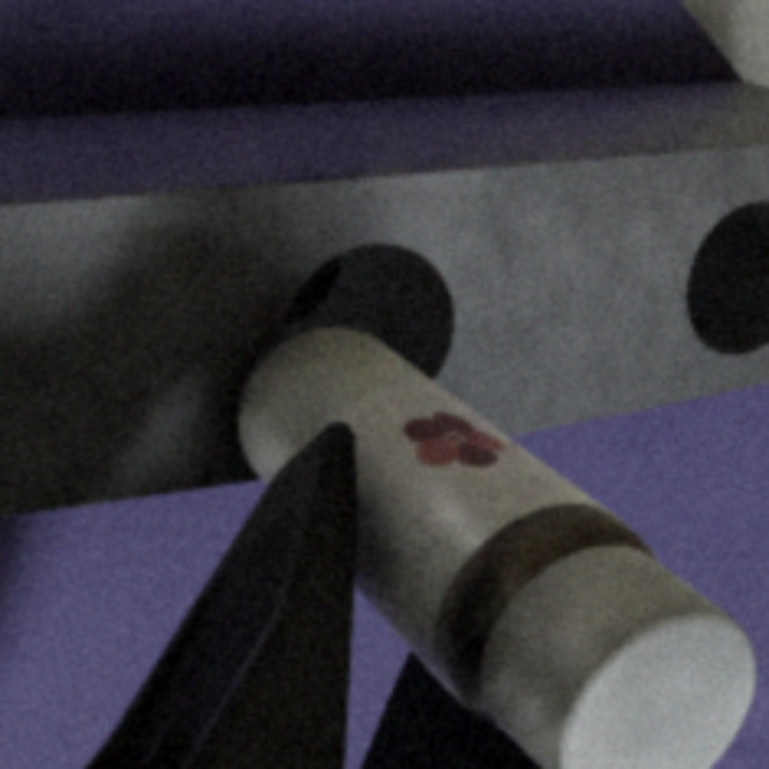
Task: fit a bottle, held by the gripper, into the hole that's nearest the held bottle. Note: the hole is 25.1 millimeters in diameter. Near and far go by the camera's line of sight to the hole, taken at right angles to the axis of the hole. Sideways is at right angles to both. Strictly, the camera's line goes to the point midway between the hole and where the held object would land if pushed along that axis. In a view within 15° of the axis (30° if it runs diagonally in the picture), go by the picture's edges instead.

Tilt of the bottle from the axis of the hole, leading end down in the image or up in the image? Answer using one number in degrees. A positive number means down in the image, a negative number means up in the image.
0.3
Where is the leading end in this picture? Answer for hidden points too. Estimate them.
(318, 407)
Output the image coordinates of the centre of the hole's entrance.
(370, 334)
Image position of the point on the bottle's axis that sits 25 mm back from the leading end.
(399, 483)
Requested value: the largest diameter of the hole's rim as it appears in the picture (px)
188
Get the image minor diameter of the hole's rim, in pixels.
162
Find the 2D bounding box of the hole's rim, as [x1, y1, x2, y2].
[281, 244, 454, 422]
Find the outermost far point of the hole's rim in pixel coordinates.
(428, 387)
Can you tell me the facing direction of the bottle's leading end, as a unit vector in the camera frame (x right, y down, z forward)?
[-0.49, -0.17, 0.86]
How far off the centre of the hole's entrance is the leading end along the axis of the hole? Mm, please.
1 mm
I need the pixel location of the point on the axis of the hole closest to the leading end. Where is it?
(372, 336)
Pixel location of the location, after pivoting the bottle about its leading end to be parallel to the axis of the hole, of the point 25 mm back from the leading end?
(399, 484)
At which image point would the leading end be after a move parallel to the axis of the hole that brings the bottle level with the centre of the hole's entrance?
(316, 405)
